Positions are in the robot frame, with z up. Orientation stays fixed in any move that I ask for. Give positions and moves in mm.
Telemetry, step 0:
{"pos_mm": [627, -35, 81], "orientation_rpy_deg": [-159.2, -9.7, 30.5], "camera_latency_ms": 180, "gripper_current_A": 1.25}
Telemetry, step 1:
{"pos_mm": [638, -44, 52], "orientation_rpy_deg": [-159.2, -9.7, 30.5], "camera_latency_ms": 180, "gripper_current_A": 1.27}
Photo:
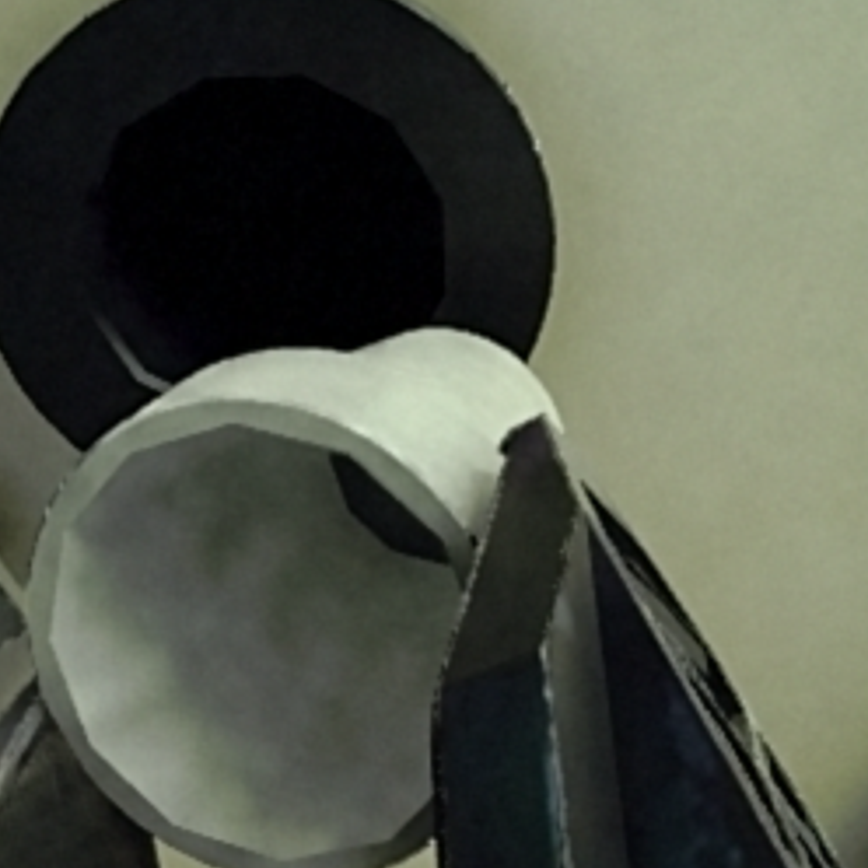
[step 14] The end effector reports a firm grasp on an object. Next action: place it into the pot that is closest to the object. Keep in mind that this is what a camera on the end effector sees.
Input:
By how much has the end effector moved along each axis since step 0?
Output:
[11, -9, -29]
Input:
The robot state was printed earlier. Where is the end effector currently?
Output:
[638, -44, 52]
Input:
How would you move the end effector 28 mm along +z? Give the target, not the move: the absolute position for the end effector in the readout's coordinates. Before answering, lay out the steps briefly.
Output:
Now at [638, -44, 52]
Move by [0, 0, 28]
x: 638 + 0 = 638
y: -44 + 0 = -44
z: 52 + 28 = 80
Answer: [638, -44, 80]
